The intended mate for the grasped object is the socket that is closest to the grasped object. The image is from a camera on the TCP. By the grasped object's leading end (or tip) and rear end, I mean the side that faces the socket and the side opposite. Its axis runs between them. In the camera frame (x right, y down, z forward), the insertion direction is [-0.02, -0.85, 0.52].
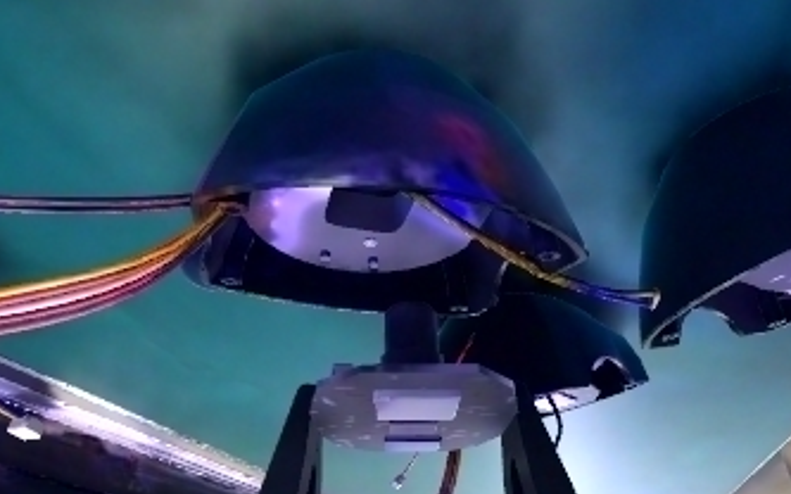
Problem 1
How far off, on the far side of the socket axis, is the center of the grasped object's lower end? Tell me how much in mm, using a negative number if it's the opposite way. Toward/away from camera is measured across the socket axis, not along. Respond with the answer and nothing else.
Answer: -0.3

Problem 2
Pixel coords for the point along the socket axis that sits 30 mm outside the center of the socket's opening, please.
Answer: (368, 311)

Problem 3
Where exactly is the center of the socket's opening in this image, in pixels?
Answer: (369, 206)

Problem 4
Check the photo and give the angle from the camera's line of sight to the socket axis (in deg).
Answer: 52°

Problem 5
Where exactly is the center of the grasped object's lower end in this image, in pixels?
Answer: (410, 310)

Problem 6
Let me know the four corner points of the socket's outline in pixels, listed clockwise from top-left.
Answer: (336, 172), (421, 186), (397, 235), (321, 223)

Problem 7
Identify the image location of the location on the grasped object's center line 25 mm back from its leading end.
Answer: (412, 421)

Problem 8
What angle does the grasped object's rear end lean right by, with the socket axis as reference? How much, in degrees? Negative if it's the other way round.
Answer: -1

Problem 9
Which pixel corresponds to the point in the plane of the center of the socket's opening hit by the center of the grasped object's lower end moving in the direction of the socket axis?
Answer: (406, 204)

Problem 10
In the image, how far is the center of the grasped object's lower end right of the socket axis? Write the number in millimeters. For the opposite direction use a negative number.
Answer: 9.5

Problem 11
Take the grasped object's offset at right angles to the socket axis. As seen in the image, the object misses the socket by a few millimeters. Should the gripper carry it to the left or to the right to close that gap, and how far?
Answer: To the left, 9.5 mm

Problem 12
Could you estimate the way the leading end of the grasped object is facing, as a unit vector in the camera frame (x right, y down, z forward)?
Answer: [-0.01, -0.88, 0.47]
